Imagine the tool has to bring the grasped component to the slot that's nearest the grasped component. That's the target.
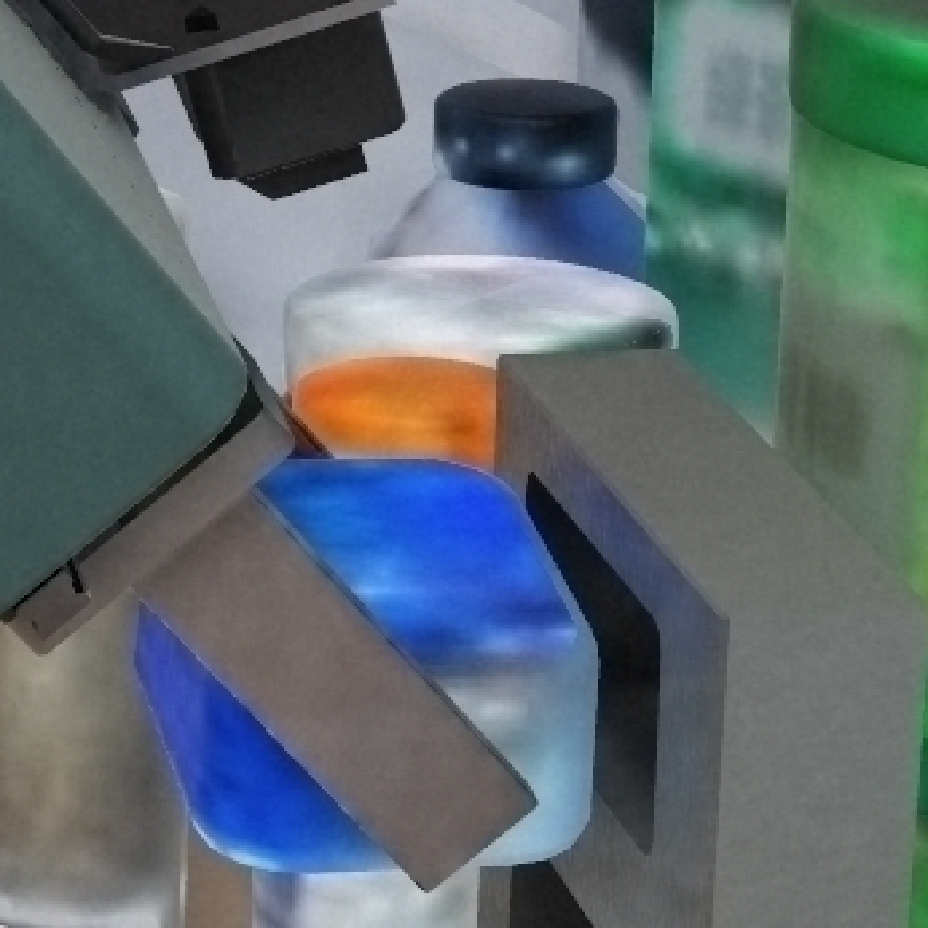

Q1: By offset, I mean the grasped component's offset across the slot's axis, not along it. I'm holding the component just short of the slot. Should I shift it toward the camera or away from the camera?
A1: I should shift it toward the camera.
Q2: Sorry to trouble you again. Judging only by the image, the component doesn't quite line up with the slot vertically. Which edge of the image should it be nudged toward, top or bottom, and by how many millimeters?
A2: Bottom, 1.2 mm
